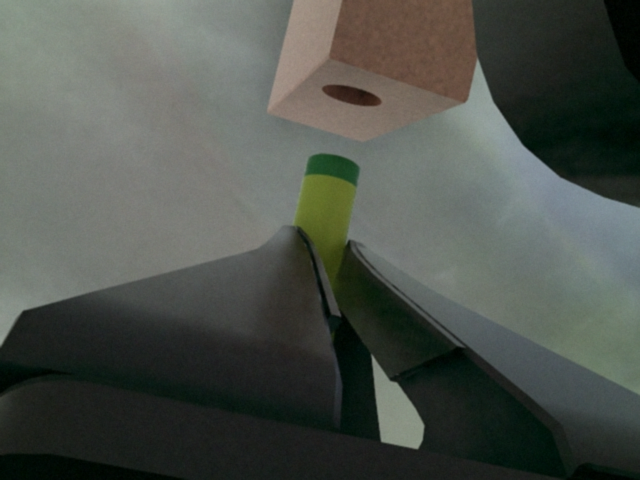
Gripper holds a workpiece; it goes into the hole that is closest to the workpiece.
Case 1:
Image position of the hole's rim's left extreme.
(321, 88)

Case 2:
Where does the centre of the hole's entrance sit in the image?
(351, 95)

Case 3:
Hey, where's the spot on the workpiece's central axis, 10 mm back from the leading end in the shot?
(324, 208)

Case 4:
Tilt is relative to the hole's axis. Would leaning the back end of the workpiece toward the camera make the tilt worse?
Yes

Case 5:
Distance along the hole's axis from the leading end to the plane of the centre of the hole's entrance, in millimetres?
11.7 mm

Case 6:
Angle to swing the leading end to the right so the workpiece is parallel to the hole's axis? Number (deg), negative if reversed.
1

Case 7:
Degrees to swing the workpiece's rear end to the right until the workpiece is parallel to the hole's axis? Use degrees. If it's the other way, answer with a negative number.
-1

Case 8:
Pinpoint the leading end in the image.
(335, 157)

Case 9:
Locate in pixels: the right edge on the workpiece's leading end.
(362, 163)

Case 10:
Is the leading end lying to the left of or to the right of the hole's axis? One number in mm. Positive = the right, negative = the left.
-0.3

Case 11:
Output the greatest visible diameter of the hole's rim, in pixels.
61

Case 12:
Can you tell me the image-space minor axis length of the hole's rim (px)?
17

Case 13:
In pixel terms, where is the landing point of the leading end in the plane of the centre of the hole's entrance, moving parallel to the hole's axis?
(349, 98)

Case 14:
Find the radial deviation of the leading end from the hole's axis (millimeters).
1.8
